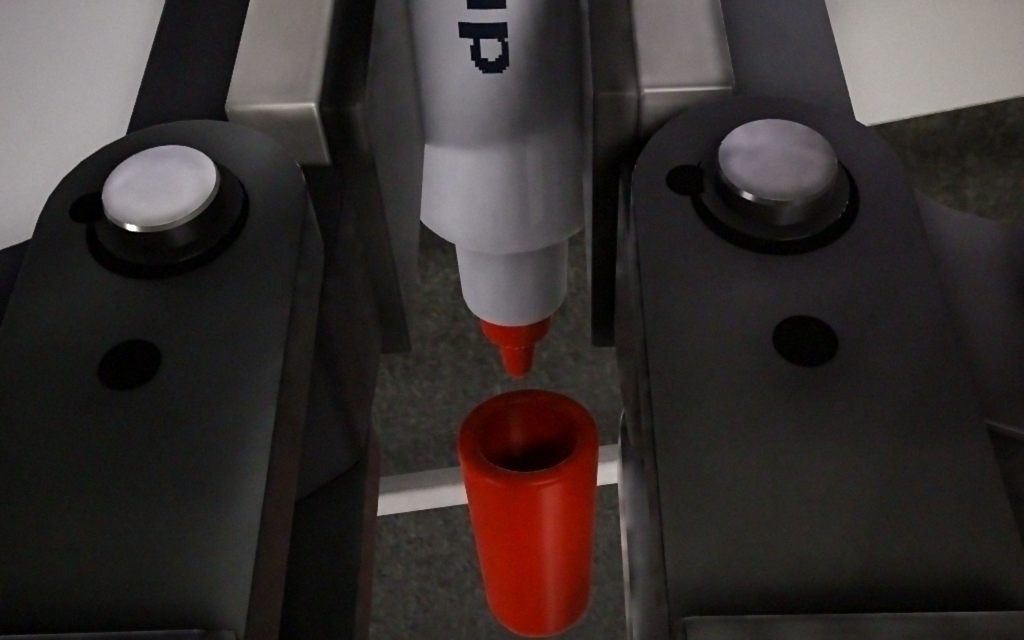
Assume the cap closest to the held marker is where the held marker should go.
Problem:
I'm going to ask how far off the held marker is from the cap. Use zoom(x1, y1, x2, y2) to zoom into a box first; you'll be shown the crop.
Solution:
zoom(180, 70, 750, 640)
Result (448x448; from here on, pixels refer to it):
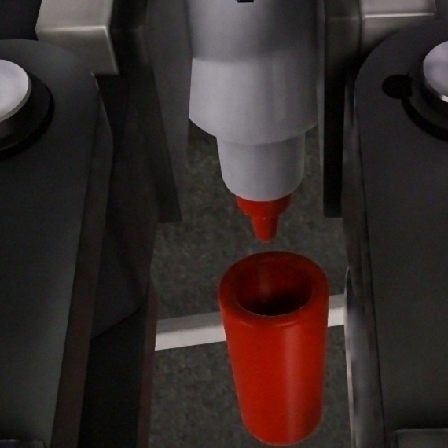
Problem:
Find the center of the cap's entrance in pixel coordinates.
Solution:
(273, 284)
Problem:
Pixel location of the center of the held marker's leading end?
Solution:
(266, 242)
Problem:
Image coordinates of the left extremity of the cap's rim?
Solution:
(232, 287)
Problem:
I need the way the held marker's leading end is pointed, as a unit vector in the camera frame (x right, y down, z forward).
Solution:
[0.04, 0.72, 0.70]
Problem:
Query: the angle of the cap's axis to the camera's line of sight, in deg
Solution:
47.2°
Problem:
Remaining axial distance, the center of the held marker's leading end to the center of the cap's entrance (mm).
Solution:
10 mm
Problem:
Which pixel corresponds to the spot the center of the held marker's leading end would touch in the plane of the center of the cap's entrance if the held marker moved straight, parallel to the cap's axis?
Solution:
(270, 297)
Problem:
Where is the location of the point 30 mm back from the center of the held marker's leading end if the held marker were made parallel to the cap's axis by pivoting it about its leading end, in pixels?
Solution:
(251, 37)
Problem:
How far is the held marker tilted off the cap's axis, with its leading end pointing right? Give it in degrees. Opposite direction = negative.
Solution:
-0.7
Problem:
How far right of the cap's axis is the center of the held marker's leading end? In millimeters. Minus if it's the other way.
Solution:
0
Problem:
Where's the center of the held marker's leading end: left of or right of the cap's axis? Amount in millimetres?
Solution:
0 mm
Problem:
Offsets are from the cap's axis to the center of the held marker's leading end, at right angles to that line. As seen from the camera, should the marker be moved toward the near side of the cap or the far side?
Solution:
far
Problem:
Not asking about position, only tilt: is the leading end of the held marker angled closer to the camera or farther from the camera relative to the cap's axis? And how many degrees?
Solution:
Farther, 7.3°
